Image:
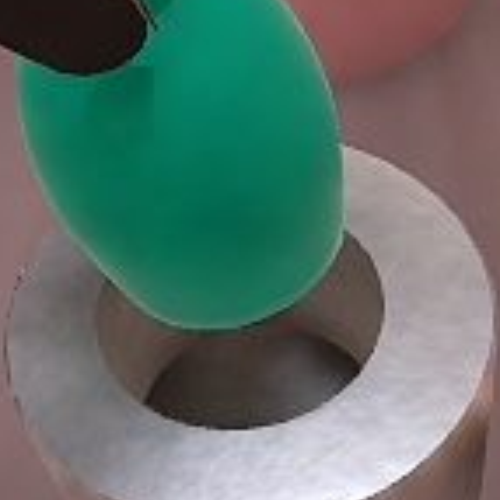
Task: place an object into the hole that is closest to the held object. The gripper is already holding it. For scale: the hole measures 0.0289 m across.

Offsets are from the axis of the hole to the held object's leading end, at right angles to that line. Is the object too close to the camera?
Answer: No.

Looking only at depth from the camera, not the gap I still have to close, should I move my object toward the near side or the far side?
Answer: Toward the near side.

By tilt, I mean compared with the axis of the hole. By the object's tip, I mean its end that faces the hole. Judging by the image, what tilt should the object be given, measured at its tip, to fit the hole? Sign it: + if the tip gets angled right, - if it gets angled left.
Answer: -9°

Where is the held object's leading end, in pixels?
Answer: x=230, y=240

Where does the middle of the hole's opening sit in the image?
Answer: x=234, y=304

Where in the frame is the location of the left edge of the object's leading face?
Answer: x=122, y=272

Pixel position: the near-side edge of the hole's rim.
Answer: x=258, y=428

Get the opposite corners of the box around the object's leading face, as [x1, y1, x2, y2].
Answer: [122, 153, 347, 337]

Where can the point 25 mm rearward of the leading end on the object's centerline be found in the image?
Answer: x=148, y=63

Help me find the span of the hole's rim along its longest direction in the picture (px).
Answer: 290 px

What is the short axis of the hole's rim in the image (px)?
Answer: 231 px

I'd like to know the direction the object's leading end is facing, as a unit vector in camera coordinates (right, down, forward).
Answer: [0.42, 0.61, 0.67]

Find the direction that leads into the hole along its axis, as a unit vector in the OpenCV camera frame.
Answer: [0.27, 0.63, 0.73]

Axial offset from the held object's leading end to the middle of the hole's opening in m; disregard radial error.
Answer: 0.0045 m

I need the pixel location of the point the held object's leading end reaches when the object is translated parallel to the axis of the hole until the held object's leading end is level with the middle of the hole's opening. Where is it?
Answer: x=235, y=267

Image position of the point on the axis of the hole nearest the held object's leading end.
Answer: x=228, y=277
